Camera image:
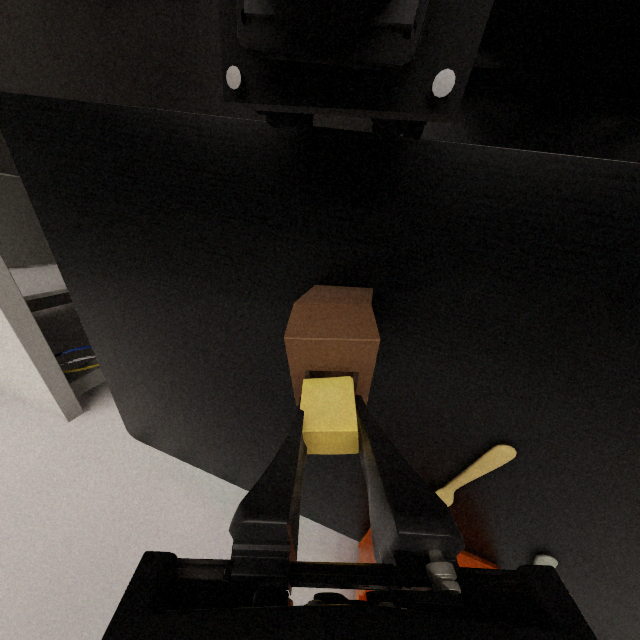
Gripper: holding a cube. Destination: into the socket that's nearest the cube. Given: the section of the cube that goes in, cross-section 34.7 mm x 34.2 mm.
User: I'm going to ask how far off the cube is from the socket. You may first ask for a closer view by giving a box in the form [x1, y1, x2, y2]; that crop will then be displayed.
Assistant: [270, 320, 410, 460]
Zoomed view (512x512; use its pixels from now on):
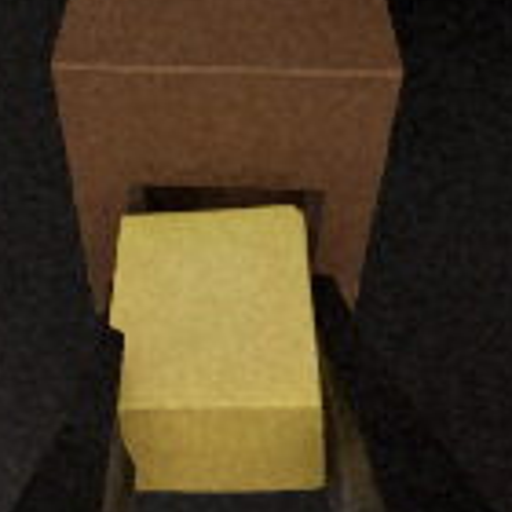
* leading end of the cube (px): [220, 260]
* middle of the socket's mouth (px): [223, 245]
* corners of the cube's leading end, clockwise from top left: [119, 214], [302, 201], [310, 301], [150, 309]
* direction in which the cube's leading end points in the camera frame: [0.03, -0.62, 0.79]
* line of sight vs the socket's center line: 56°
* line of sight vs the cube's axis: 57°
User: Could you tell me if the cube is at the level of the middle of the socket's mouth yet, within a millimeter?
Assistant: no
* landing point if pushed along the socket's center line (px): [220, 240]
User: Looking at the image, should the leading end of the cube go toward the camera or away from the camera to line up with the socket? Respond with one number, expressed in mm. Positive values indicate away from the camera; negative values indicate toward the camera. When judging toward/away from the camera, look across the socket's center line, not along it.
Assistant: +1.7
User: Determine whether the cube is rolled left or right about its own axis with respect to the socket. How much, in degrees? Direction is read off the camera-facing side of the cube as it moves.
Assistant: 7° left
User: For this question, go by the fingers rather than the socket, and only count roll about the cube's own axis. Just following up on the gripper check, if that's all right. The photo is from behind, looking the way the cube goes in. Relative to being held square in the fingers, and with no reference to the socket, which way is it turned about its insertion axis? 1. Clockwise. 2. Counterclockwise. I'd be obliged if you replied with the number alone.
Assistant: 2
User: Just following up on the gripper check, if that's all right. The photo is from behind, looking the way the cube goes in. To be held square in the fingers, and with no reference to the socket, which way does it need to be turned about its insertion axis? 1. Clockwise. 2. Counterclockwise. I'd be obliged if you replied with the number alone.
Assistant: 1
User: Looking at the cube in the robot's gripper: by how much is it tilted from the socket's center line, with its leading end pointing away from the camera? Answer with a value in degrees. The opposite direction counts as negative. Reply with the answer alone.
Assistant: -1
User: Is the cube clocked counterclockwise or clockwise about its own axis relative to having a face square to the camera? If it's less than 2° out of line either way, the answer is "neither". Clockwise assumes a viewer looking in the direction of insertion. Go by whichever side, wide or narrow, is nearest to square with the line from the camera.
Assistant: counterclockwise
